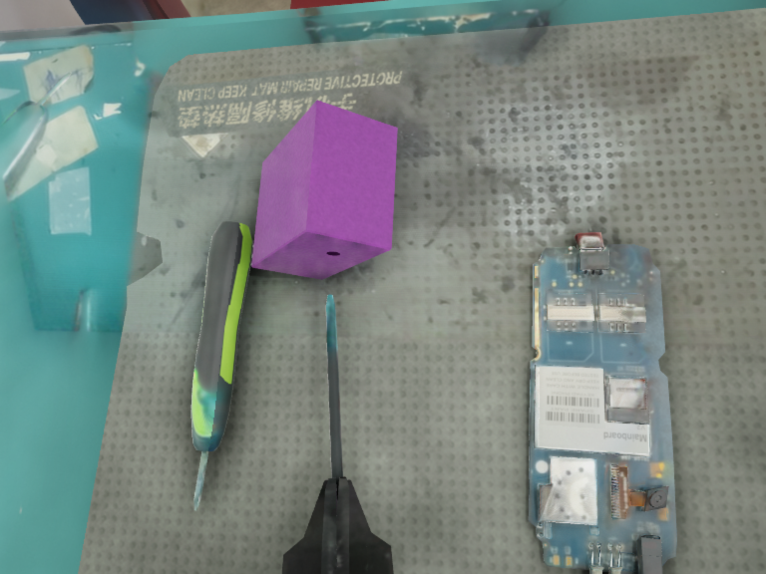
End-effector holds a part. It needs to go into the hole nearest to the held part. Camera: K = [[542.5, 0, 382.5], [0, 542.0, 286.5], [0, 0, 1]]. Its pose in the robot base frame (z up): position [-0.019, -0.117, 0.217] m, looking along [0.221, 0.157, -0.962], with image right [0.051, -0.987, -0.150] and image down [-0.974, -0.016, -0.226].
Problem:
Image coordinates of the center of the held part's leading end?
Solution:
(330, 295)

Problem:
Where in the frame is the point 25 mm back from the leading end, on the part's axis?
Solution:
(332, 364)

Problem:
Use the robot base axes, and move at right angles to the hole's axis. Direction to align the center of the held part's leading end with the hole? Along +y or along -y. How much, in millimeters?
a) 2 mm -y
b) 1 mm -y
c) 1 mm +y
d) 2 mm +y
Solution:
a

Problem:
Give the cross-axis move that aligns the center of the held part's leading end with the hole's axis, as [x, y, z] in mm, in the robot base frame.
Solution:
[0.0, -2.2, 8.0]

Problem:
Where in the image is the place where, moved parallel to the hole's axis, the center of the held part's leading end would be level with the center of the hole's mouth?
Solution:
(332, 259)

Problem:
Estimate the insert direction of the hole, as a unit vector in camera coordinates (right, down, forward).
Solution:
[0.05, -0.97, 0.22]

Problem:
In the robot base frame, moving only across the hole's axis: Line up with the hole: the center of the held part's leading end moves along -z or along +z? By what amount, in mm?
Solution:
8 mm +z

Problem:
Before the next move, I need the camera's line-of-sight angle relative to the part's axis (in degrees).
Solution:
72

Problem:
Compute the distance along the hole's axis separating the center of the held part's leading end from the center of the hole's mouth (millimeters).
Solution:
13

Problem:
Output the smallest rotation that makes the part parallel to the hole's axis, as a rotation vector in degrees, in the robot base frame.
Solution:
[0, -5, -8]

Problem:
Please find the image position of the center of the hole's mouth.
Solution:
(333, 253)

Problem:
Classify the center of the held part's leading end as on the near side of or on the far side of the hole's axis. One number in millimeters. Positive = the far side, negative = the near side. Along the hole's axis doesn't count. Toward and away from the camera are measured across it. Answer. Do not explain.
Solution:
8

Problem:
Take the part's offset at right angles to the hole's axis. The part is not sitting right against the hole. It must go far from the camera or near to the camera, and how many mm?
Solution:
Near to the camera, by 8 mm.

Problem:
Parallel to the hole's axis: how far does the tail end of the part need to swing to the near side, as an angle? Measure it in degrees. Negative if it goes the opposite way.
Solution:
-6
